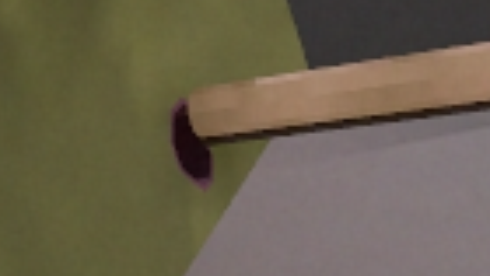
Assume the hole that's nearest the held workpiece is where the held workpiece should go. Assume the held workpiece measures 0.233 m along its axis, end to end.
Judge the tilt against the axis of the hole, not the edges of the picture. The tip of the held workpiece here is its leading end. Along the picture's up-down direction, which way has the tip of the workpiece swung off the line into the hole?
Upward
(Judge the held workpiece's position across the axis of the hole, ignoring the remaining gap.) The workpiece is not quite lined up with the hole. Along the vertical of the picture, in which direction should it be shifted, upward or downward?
Downward
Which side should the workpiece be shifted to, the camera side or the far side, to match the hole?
The far side, 3 mm.
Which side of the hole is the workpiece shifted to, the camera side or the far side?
The camera side, 3 mm.
